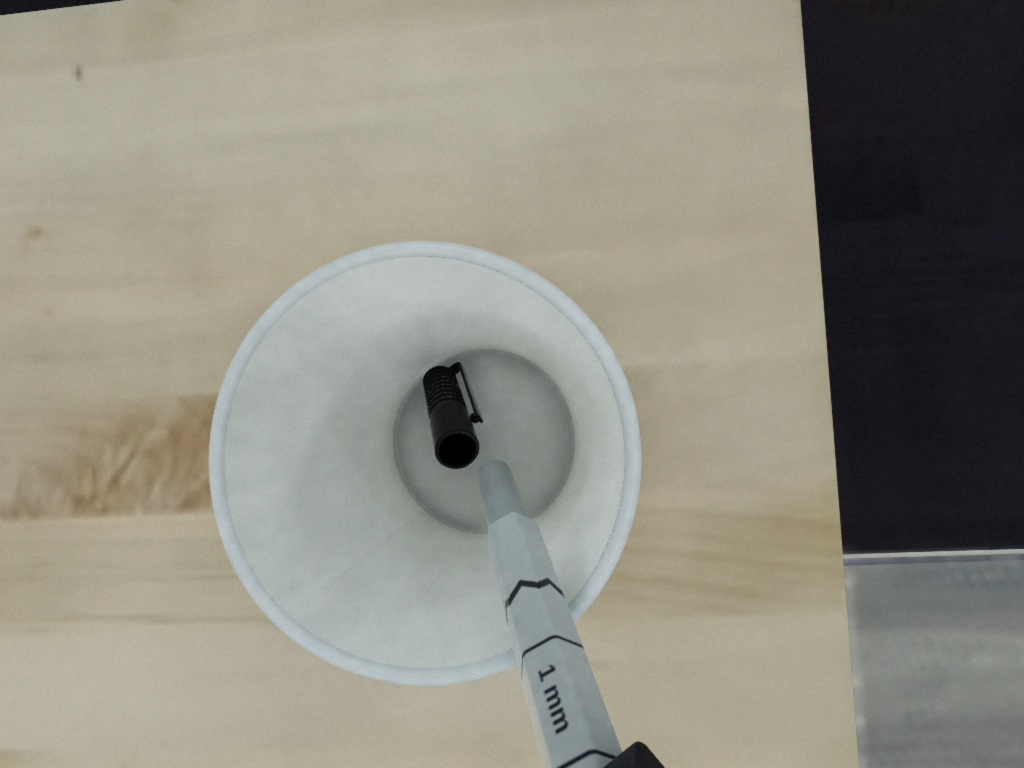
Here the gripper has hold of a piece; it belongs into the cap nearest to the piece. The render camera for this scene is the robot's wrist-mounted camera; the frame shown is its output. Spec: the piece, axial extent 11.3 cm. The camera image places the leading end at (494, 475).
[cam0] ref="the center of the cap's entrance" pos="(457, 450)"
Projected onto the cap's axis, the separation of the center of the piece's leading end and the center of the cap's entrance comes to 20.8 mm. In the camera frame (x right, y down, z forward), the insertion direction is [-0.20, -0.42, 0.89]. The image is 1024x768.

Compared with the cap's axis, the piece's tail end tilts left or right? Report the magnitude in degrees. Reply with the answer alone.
Left, 1°
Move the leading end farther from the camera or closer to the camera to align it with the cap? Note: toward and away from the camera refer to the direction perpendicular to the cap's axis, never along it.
Farther
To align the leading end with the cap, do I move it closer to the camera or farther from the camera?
Farther
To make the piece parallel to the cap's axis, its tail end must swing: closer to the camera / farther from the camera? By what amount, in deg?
Farther, 4°
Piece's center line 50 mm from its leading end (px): (534, 606)
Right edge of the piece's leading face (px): (511, 470)
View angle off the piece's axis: 29°
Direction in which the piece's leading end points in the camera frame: [-0.17, -0.35, 0.92]
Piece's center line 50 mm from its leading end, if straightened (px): (541, 620)
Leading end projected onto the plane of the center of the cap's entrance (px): (480, 435)
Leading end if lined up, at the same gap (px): (468, 492)
